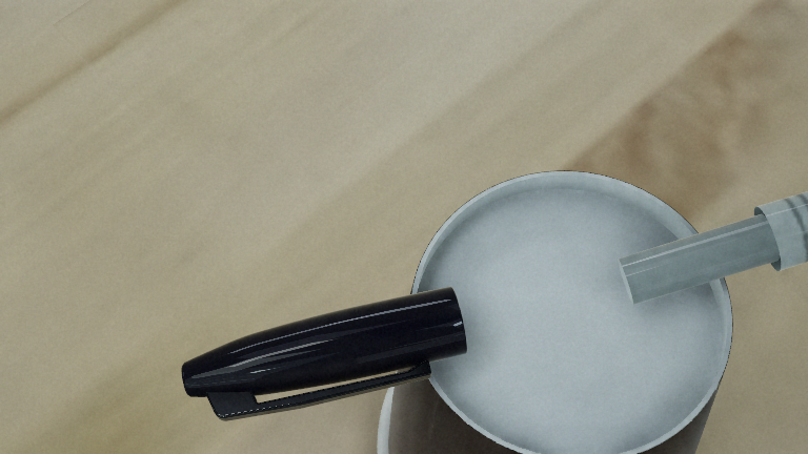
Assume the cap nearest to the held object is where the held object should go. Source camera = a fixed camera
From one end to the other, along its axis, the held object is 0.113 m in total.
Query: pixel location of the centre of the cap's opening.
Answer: (459, 319)
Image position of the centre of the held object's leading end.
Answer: (625, 281)
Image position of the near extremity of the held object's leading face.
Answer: (627, 281)
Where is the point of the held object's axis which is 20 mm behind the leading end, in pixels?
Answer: (731, 249)
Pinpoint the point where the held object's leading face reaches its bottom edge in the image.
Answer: (633, 305)
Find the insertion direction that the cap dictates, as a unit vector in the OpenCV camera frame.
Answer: [-0.98, 0.21, -0.06]
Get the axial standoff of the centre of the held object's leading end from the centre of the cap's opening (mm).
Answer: 31.4
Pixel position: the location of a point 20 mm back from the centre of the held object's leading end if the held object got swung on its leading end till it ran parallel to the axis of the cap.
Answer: (729, 259)
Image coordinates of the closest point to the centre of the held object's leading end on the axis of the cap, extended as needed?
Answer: (623, 283)
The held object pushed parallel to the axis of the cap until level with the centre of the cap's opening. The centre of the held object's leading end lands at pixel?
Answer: (459, 318)
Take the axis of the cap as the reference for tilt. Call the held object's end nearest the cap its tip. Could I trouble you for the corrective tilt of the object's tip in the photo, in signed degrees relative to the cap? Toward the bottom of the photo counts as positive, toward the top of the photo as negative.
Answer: -5°
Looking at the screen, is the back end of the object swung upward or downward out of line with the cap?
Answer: upward
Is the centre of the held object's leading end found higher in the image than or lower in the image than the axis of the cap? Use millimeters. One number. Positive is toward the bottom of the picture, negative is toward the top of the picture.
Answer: -0.3
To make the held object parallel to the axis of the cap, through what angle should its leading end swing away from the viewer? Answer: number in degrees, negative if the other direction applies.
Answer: -11
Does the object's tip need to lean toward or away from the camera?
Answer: It needs to lean toward the camera.
